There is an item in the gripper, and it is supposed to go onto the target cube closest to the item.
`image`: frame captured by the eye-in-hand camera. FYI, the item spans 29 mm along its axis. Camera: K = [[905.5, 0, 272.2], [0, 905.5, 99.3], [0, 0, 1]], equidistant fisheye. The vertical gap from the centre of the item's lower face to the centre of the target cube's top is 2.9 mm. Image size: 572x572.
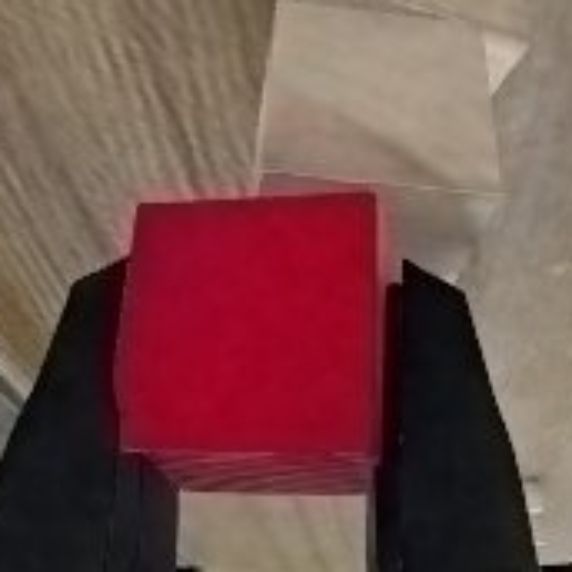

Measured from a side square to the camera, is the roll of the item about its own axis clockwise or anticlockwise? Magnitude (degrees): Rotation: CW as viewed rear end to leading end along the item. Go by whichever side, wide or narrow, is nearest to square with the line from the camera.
13° anticlockwise
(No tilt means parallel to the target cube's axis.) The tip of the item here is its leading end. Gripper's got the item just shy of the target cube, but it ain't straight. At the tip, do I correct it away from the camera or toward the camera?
Away
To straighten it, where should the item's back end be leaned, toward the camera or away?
It should be leaned toward the camera.
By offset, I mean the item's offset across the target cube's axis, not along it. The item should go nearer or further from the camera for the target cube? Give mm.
Further, 3.9 mm.
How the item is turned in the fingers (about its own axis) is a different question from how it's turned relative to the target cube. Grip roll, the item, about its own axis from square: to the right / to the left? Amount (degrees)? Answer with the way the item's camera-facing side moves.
10° left
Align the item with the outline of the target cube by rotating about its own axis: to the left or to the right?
Right
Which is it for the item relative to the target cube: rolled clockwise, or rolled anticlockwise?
Anticlockwise
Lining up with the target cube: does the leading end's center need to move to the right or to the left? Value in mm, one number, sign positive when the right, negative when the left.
+11.0
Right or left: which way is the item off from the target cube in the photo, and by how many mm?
Left, 11.0 mm
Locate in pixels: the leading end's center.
(277, 247)
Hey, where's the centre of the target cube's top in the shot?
(362, 247)
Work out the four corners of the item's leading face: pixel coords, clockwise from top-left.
(133, 202), (376, 189), (400, 284), (202, 291)
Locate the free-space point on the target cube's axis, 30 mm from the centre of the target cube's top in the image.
(358, 466)
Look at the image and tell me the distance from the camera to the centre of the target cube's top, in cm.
12.0 cm
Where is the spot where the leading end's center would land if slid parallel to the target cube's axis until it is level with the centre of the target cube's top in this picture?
(279, 229)
